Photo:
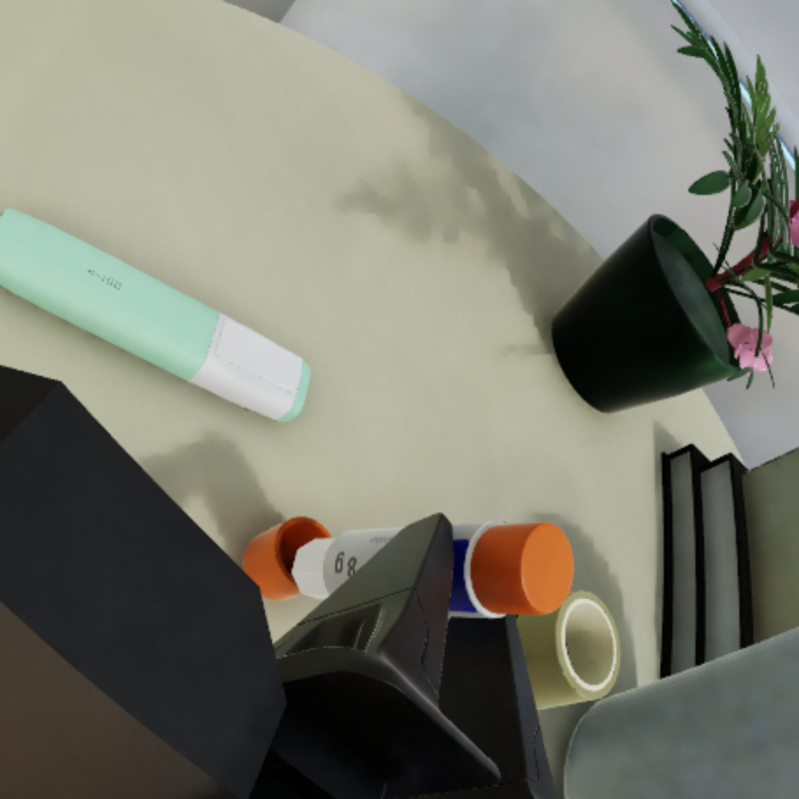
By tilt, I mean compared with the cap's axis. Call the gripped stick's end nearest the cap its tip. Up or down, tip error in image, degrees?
Up 13°

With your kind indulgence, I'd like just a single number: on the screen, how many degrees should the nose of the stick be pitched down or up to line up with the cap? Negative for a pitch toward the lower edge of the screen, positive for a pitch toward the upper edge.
-13°

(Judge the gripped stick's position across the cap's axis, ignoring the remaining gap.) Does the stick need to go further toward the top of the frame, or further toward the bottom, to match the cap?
Further toward the top

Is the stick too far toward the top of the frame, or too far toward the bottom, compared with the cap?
Too far toward the bottom

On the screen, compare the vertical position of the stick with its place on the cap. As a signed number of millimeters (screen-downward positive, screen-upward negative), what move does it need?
-5.5 mm

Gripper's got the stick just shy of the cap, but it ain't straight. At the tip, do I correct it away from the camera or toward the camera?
Toward

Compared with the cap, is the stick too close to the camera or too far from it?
Too close
